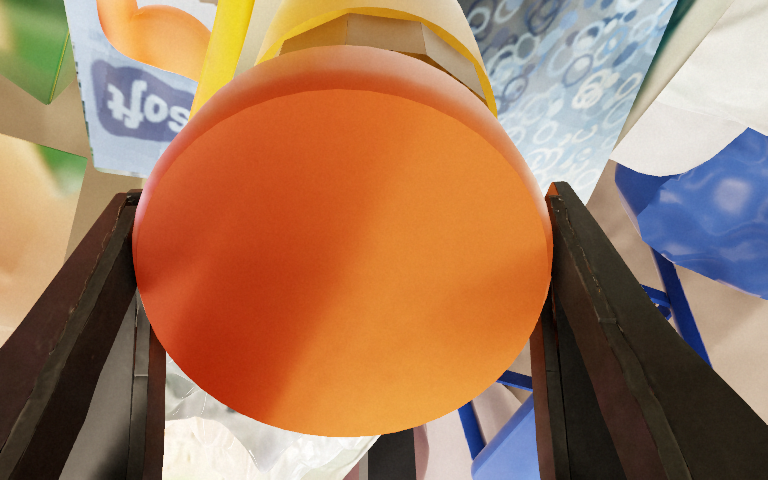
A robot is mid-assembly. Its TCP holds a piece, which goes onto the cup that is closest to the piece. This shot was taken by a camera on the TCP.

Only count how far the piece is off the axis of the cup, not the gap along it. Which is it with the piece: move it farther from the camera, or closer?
Move it farther from the camera, 3.3 mm.

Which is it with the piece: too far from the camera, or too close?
Too close to the camera, 3.3 mm.

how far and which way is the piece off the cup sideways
4.2 mm left

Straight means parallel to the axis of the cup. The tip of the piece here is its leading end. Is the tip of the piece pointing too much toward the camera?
No
